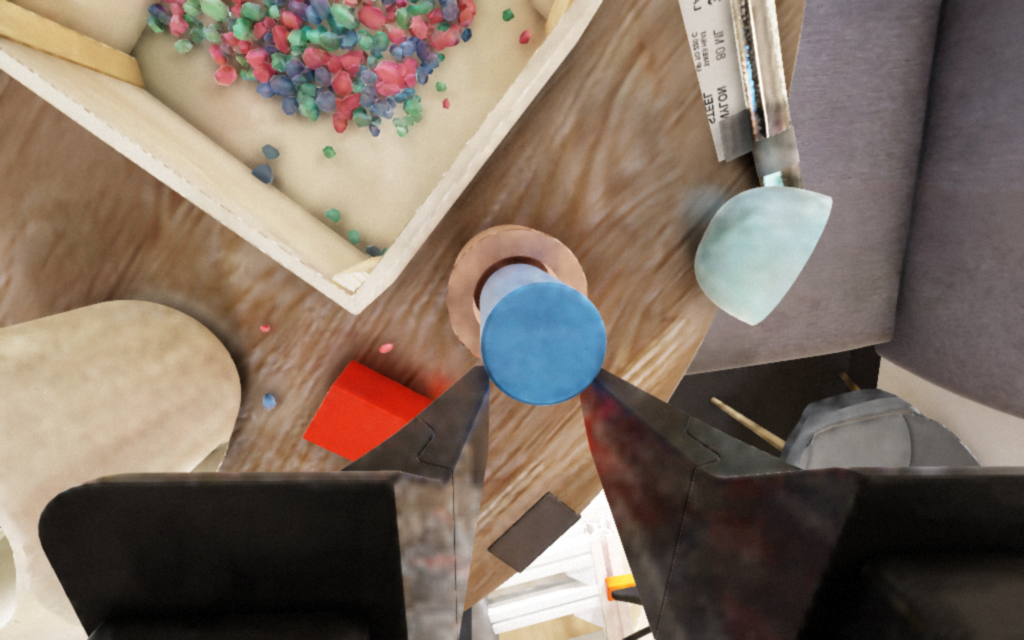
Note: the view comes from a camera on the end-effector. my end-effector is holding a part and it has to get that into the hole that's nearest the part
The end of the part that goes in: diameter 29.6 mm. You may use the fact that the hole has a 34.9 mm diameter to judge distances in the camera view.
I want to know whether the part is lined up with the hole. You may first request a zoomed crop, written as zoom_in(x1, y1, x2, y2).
zoom_in(420, 210, 640, 430)
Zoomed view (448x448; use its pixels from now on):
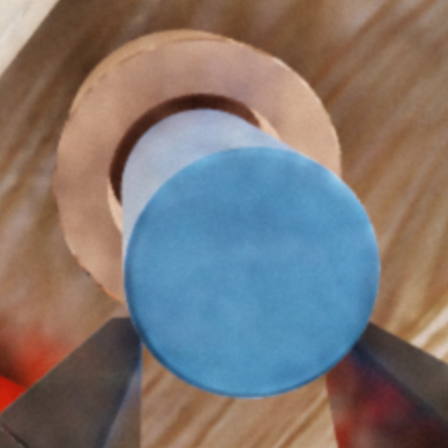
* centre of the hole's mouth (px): [200, 187]
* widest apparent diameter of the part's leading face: 161 px
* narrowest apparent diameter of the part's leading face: 157 px
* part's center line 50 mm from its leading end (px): [242, 254]
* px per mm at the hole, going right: 5.3
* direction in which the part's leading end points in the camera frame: [-0.08, -0.20, 0.98]
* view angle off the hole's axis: 14°
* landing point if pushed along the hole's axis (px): [199, 184]
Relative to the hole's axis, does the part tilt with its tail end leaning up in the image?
yes
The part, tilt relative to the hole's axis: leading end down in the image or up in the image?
down
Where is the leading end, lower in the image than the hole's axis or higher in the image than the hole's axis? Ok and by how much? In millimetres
0 mm
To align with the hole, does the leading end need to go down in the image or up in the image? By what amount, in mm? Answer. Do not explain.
0 mm
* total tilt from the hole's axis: 4°
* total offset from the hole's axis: 0 mm
